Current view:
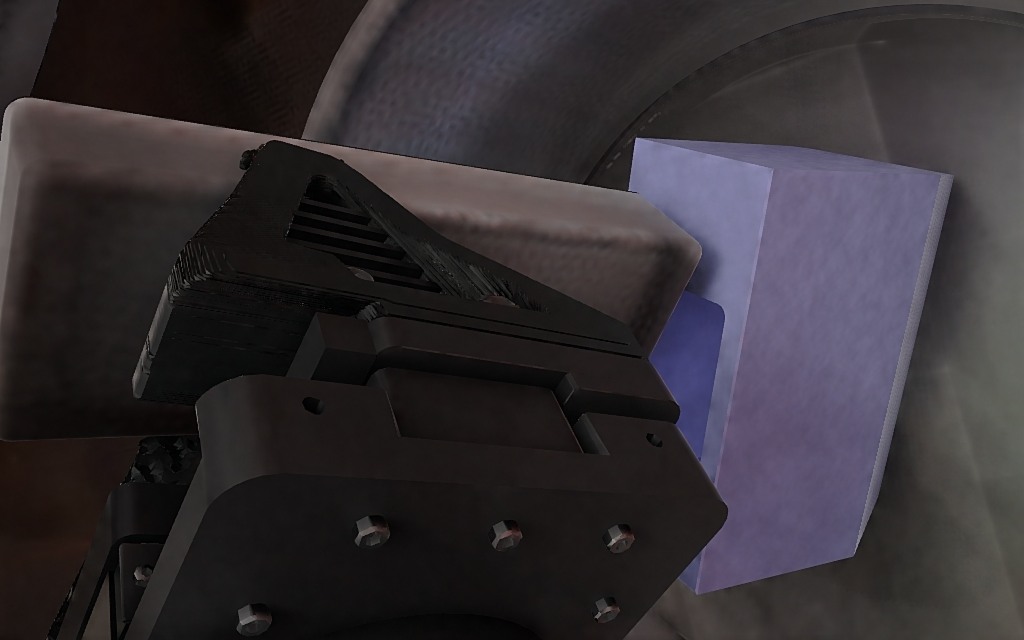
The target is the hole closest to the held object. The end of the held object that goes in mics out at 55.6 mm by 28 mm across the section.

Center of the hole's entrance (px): (669, 395)
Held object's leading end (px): (632, 309)
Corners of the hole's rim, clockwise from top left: (650, 275), (726, 308), (690, 520), (621, 469)
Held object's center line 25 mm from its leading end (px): (559, 305)
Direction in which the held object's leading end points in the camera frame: [0.81, 0.03, 0.59]
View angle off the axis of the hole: 52°
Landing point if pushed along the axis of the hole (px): (671, 307)
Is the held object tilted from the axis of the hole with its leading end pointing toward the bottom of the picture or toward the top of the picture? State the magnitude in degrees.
4° down
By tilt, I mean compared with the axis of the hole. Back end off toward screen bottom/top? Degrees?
Toward screen top, 4°
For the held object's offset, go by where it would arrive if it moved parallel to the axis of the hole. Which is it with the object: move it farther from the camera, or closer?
Move it farther from the camera, 4 mm.
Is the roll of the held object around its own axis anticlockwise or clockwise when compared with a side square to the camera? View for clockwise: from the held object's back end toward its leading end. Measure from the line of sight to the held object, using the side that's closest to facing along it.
Clockwise
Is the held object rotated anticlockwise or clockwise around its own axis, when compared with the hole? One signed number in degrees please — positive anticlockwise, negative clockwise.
-17
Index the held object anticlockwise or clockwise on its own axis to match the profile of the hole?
Anticlockwise
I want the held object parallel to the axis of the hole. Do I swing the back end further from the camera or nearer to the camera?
Further
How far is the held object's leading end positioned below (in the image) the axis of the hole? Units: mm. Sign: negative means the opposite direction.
-24
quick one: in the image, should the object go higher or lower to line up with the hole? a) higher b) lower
b
